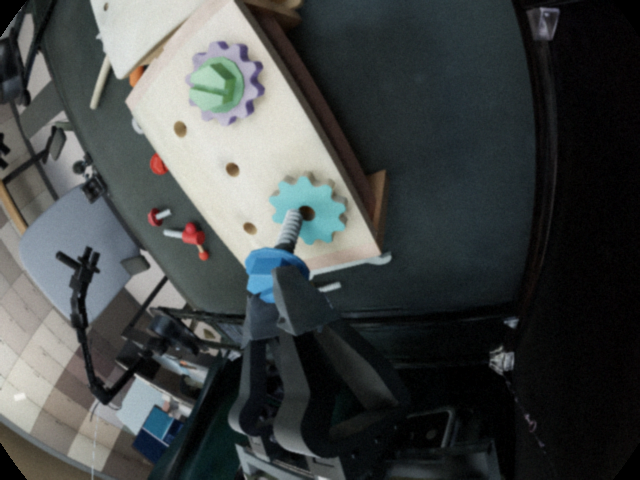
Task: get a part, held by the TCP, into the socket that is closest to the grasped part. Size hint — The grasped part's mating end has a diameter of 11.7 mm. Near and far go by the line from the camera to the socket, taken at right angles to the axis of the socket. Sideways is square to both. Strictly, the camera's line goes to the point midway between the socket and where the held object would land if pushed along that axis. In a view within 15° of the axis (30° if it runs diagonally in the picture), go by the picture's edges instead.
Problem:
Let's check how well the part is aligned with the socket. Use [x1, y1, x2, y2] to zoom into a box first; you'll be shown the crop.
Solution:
[260, 180, 360, 280]
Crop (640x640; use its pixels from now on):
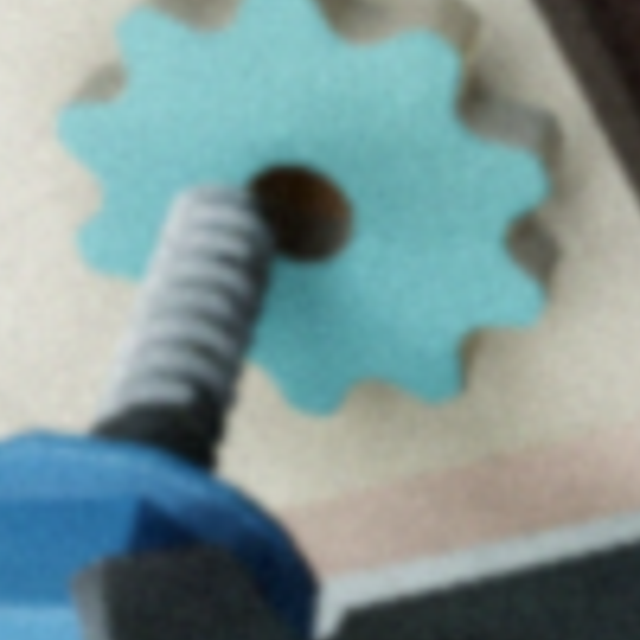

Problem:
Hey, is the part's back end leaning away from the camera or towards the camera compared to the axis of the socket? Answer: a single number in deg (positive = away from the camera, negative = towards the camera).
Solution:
1.0

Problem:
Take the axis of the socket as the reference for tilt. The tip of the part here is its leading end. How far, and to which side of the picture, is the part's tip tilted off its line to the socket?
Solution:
7.8° to the left

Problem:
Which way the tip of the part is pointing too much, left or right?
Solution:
It points too much to the left.

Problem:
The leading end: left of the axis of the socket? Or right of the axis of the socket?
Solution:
Left

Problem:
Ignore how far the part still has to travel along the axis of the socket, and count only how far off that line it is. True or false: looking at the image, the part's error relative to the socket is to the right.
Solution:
False

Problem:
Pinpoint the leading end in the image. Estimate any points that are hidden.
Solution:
(221, 222)

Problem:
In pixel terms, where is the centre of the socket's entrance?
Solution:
(297, 215)

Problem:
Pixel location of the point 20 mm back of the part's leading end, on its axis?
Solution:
(174, 360)

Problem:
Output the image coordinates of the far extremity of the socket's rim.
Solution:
(274, 254)

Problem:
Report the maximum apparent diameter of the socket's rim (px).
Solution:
118

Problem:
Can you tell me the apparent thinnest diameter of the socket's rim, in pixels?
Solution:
92

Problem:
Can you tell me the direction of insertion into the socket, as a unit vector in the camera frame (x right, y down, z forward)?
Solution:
[0.26, -0.63, 0.74]

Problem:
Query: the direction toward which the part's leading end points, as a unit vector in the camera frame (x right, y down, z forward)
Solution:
[0.14, -0.70, 0.70]

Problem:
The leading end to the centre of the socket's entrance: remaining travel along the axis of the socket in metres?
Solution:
0.0043 m

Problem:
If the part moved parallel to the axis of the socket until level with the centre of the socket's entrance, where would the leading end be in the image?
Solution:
(235, 198)

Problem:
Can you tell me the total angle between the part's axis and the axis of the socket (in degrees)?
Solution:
7.9
